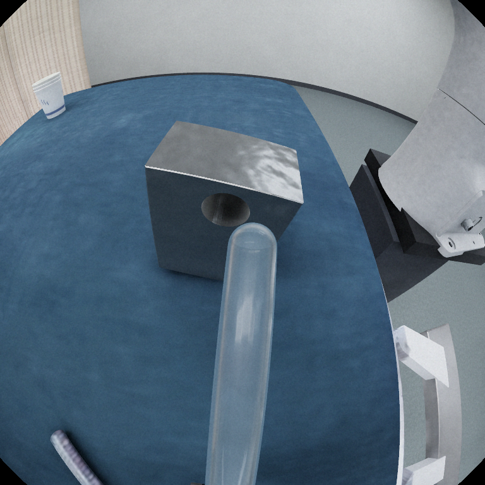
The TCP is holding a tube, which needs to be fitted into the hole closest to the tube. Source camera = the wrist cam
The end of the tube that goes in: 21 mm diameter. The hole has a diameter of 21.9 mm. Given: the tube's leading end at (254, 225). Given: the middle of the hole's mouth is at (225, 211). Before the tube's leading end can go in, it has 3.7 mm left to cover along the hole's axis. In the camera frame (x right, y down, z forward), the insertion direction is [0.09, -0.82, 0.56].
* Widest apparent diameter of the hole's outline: 49 px
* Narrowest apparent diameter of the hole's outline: 33 px
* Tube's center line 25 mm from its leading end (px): (249, 280)
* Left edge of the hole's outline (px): (201, 208)
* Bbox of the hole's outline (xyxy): [201, 193, 249, 226]
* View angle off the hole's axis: 48°
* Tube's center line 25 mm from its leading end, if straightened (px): (249, 276)
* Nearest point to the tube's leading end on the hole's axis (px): (224, 217)
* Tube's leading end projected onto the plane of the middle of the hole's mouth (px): (254, 218)
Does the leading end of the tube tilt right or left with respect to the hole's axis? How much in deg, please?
1° left
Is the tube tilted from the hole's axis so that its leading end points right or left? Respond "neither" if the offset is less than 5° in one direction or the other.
neither
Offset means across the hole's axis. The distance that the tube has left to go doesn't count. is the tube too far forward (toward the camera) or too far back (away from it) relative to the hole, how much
too far back, 2.6 mm
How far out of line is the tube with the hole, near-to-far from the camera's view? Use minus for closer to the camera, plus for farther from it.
+2.6 mm
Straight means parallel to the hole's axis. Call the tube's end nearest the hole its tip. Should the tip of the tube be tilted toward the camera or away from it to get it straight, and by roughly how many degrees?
Away from the camera, 12°
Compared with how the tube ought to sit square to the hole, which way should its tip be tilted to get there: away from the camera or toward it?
Away from the camera
